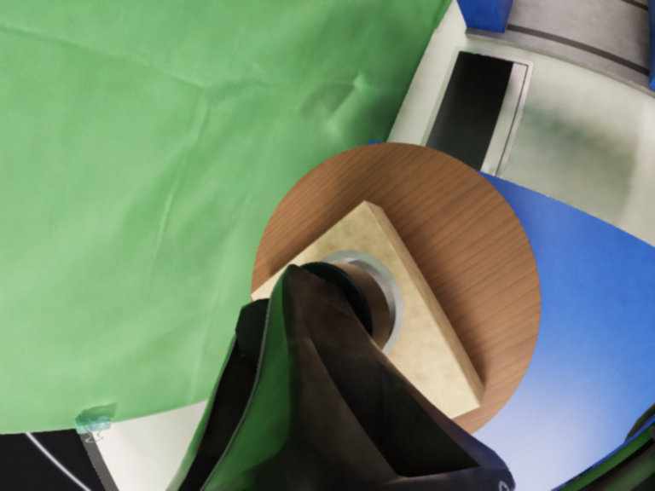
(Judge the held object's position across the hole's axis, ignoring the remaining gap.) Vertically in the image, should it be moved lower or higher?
Higher

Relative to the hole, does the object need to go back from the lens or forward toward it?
Back from the lens, 3.0 mm.

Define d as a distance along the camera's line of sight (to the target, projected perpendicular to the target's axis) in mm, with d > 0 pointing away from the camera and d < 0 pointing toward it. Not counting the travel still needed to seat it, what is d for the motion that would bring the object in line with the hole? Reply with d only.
3.0

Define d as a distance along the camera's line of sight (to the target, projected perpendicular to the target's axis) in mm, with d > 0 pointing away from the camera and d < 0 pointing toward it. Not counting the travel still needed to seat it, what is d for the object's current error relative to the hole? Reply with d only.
-3.0
